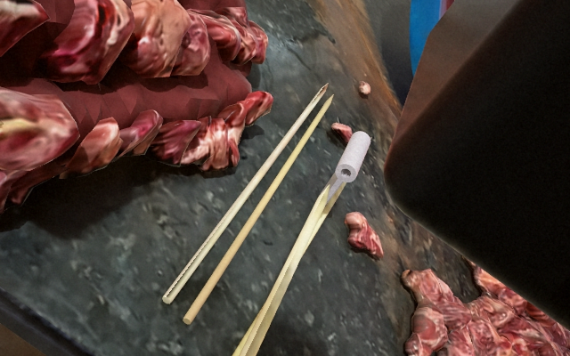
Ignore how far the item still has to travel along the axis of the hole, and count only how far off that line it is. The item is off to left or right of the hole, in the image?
Left
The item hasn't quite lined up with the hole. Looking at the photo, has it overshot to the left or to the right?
It has overshot to the left.
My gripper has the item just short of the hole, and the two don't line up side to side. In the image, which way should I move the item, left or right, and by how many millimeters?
Right, 5.1 mm
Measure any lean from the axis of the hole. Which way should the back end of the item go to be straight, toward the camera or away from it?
Away from the camera, by 4.3°.
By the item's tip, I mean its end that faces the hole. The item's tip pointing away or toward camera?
away
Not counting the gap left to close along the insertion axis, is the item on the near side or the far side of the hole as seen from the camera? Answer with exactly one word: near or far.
near
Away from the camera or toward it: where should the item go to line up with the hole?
Away from it
